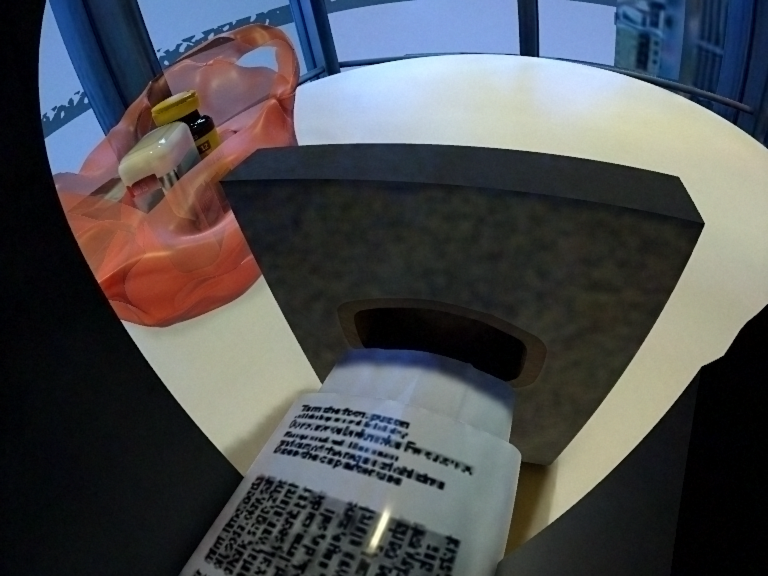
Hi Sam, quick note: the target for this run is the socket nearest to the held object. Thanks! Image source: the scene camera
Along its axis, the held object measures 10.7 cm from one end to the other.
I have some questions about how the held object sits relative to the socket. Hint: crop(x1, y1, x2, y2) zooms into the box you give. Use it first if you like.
crop(290, 176, 690, 576)
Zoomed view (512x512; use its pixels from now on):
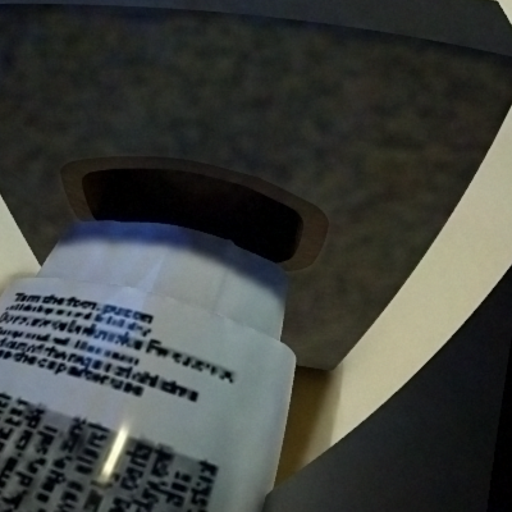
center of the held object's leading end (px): [171, 277]
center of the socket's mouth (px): [188, 220]
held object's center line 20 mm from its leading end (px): [133, 374]
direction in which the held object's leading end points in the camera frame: [0.34, -0.54, 0.77]
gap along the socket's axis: 12 mm
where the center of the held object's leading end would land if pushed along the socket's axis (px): [189, 219]
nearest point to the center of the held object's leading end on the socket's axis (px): [170, 277]

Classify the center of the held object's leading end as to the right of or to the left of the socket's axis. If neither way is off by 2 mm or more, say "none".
none

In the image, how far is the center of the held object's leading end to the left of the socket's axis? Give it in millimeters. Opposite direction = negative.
0

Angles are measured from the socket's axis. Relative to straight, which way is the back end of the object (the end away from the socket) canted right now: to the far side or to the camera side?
Camera side

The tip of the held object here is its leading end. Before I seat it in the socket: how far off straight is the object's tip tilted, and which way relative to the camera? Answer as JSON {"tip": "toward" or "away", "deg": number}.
{"tip": "away", "deg": 13}
